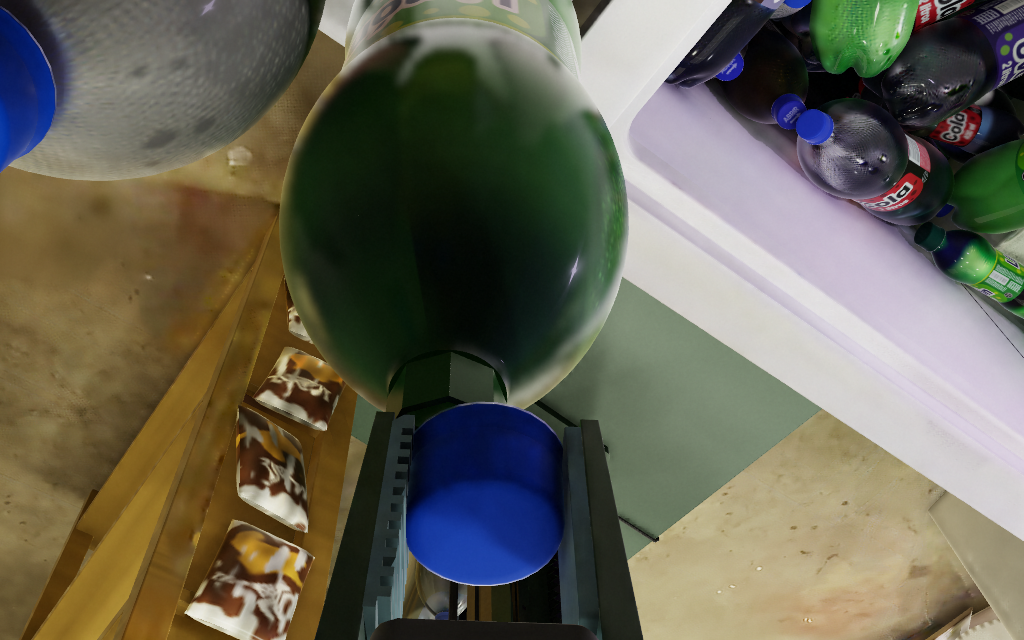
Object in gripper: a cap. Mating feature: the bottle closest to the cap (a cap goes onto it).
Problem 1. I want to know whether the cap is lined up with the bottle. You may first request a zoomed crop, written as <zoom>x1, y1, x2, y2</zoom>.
<zoom>310, 250, 700, 640</zoom>
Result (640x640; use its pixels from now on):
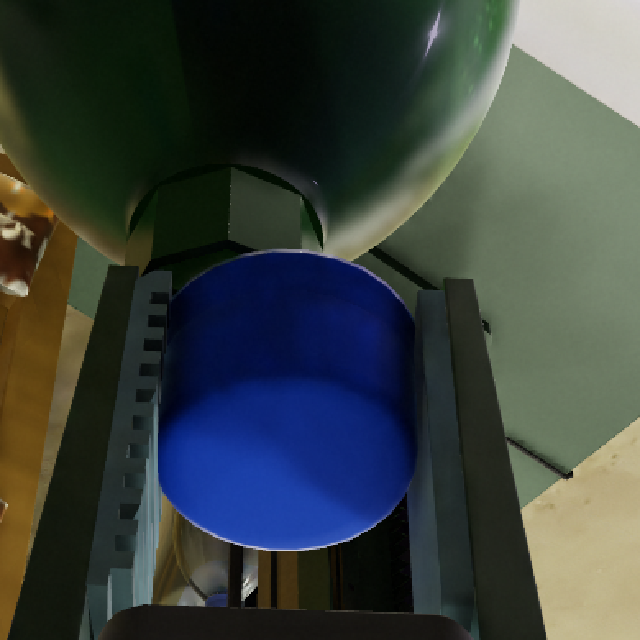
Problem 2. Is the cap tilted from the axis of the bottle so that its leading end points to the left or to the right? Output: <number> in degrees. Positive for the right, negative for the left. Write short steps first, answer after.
Leading end at [287, 352]
10 mm back along its center line: [285, 412]
If it were straight, that would be at [287, 411]
The difference has a component of 1.7 px to the left
At about 8.81 px/mm, that's 1.7 / 8.81 = 0.2 mm
Its back end leans asin(0.2 / 10) = 1° that way, so its leading end points to the right
Answer: +1
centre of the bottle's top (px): [222, 322]
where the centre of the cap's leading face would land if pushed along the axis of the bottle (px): [287, 320]
